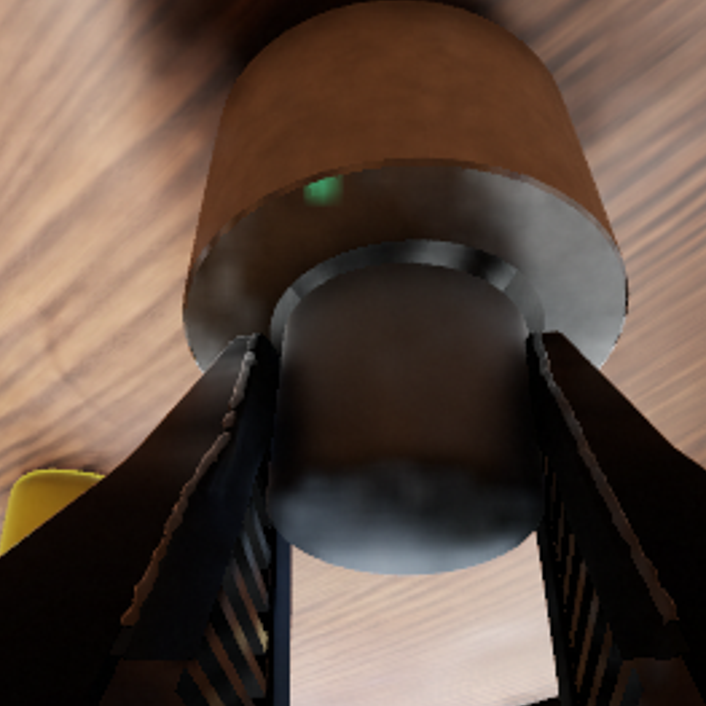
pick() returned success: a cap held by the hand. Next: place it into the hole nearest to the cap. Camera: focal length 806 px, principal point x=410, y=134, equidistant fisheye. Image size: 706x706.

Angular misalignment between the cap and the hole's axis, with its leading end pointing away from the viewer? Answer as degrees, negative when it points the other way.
1
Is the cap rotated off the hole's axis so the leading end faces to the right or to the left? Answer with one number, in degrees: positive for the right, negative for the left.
3
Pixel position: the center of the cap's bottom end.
x=406, y=348
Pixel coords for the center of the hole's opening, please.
x=408, y=339
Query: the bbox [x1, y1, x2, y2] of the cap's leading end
[284, 263, 528, 416]
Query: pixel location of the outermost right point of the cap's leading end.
x=528, y=343
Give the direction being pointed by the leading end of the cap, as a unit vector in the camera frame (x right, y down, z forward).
[0.00, -0.58, 0.81]
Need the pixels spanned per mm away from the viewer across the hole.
4.7
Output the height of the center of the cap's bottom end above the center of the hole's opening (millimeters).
2 mm
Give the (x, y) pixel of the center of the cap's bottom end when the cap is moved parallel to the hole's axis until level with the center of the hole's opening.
x=405, y=338
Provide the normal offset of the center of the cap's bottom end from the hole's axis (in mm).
0 mm
